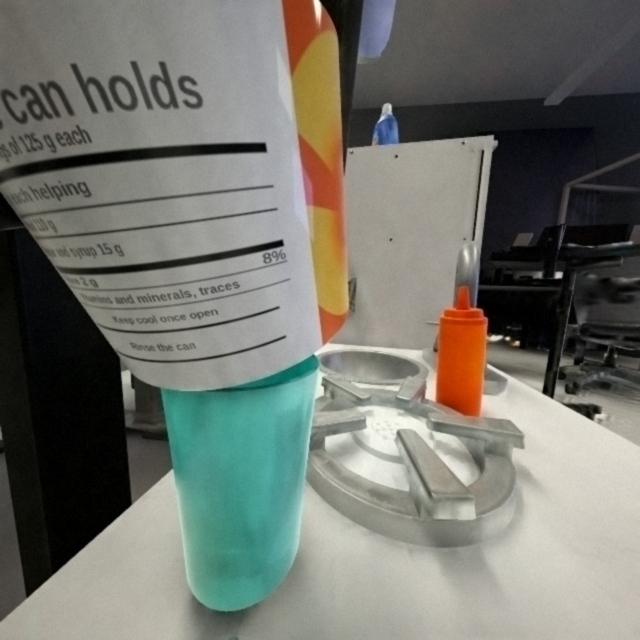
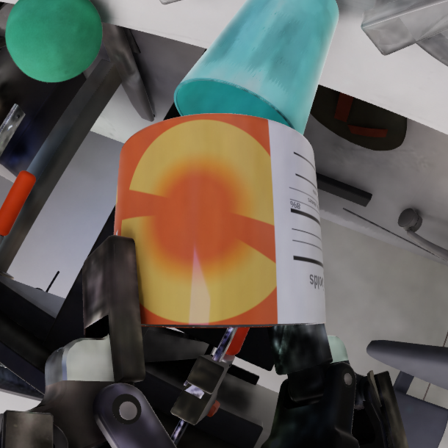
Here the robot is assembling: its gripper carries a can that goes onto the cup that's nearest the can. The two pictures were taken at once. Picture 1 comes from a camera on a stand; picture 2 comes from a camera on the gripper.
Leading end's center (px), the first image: (248, 314)
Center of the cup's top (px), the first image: (247, 359)
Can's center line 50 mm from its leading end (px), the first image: (186, 110)
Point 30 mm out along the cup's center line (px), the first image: (247, 267)
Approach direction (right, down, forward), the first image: [-0.03, 0.99, 0.11]
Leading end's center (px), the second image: (216, 159)
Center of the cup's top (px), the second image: (234, 125)
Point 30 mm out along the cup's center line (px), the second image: (196, 197)
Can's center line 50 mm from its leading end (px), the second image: (217, 310)
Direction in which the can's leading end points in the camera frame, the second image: [0.00, -0.94, 0.35]
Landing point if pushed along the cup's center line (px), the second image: (235, 124)
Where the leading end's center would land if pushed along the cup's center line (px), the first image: (248, 359)
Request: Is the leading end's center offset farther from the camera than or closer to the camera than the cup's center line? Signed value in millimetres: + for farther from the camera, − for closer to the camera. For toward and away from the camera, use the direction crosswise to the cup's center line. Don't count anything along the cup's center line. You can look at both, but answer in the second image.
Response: -0.7
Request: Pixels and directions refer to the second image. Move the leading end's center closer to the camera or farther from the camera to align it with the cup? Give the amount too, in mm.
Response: Farther, 0.7 mm
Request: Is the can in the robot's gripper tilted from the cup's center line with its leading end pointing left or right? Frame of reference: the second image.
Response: Left
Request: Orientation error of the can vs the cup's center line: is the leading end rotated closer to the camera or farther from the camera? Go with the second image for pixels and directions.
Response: Farther
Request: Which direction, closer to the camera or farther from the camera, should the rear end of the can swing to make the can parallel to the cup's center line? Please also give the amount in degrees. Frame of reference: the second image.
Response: Farther, 5°
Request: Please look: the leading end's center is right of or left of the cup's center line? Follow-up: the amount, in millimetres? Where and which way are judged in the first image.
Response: Right, 0.3 mm
